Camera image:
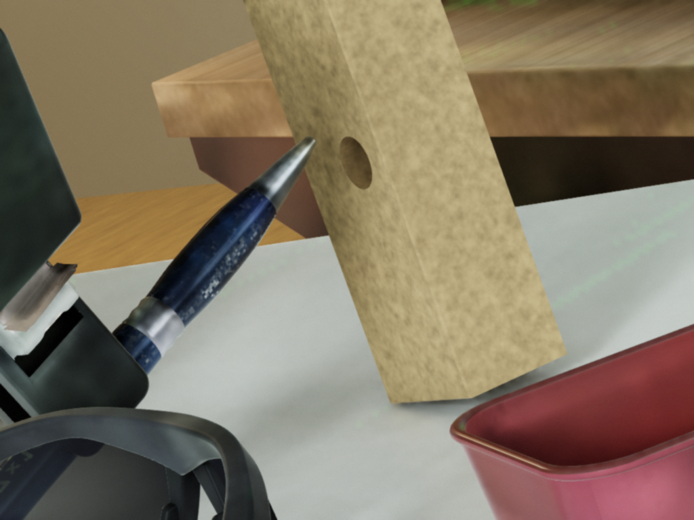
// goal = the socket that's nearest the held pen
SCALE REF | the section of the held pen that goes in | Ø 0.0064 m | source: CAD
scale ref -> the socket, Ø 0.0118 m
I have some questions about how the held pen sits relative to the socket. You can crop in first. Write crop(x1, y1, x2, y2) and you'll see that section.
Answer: crop(190, 0, 480, 290)
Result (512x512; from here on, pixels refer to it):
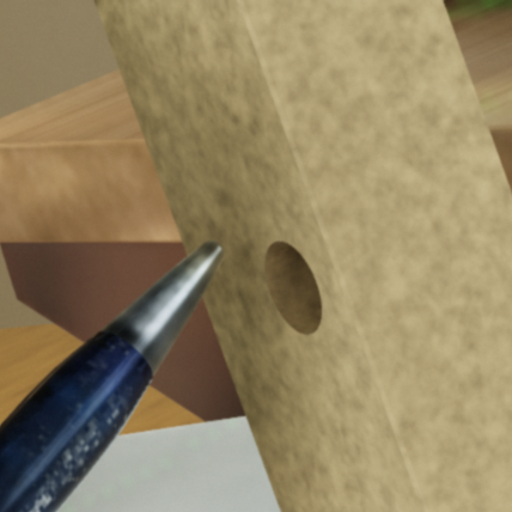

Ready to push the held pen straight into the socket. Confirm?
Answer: Not yet. Swing the held pen's tail end 25 degrees toward the top of the picture, pivoting on its leading end. Move the held pen 8 mm toward the bottom of the picture and 3 mm nearer to the camera. Then push it straight in.
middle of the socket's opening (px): (293, 287)
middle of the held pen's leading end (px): (217, 246)
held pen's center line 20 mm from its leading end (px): (117, 363)
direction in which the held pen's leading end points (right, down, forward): [0.58, -0.71, 0.40]
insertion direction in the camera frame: [0.82, -0.34, 0.46]
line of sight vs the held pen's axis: 65 degrees
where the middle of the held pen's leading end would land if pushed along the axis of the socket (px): (259, 230)
